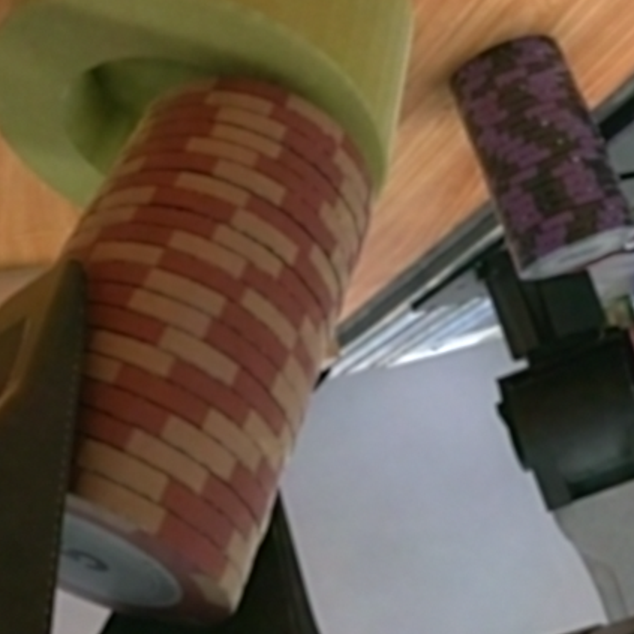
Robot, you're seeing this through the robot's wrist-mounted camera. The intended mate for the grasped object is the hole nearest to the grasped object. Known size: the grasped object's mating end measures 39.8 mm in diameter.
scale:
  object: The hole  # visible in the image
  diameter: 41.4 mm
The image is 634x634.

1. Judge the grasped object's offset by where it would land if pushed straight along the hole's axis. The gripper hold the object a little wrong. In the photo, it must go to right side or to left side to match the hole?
Left side
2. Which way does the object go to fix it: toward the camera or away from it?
Away from the camera, 7.3 mm.
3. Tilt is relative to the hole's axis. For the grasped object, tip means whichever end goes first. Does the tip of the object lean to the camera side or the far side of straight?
It leans to the far side, by 7°.
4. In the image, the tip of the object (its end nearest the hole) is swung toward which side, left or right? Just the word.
right
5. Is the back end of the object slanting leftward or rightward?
It slants leftward.
